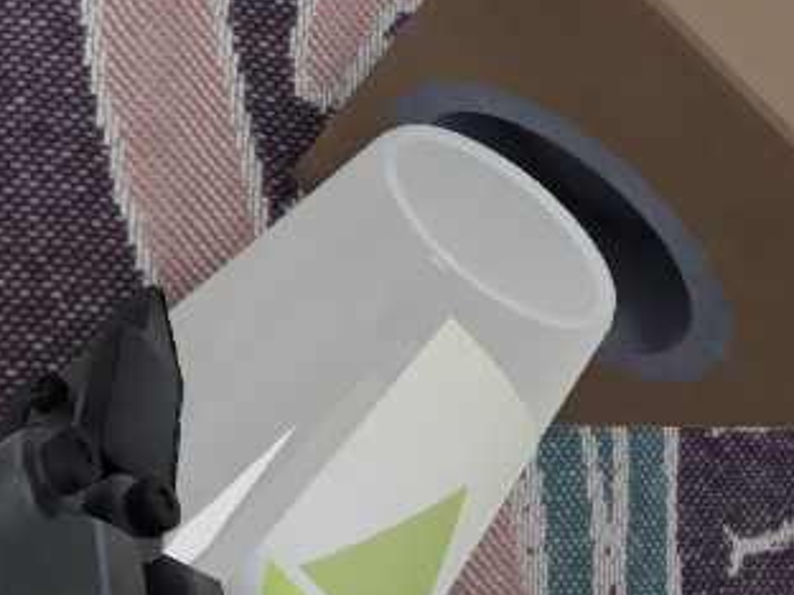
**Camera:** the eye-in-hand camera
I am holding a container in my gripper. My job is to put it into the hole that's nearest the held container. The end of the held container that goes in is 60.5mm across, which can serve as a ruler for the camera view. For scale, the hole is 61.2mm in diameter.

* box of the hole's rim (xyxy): [416, 112, 691, 354]
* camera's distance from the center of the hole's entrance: 18.4 cm
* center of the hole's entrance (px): (540, 236)
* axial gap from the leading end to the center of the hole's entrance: 3.3 mm

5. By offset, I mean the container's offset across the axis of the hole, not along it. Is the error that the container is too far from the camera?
Yes
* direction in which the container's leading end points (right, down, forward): [0.66, -0.69, 0.31]
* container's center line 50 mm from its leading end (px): (324, 417)
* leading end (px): (490, 220)

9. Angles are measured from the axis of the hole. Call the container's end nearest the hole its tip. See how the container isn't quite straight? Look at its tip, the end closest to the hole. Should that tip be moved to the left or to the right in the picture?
Right

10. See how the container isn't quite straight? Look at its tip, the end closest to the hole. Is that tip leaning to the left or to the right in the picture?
Left
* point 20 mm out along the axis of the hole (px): (474, 309)
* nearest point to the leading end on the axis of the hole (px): (529, 248)
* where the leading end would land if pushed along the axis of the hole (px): (501, 209)
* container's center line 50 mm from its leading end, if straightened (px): (313, 407)
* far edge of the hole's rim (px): (495, 280)

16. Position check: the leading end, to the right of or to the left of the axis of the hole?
left
